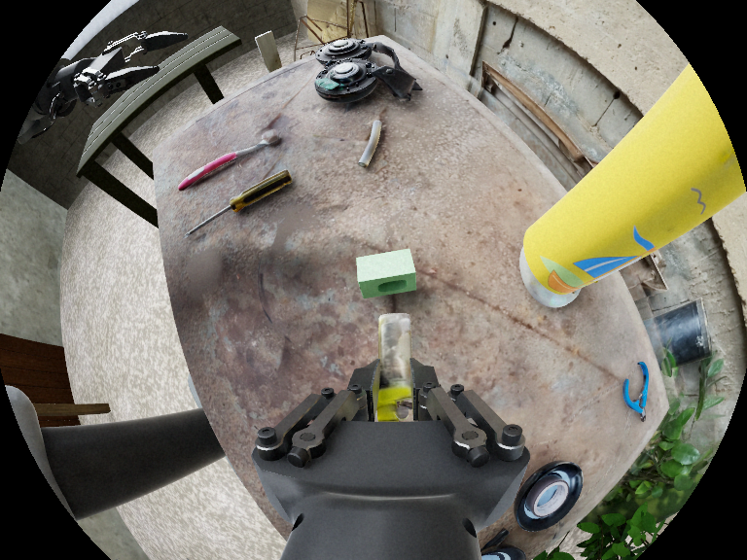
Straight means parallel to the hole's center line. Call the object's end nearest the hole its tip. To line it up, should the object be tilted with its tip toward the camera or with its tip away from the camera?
Tilt it 5° with its tip toward the camera.

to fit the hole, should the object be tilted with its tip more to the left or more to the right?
left

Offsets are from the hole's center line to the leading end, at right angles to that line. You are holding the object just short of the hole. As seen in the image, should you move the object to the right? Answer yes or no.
Yes

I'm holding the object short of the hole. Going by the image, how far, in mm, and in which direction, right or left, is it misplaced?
2.5 mm, left
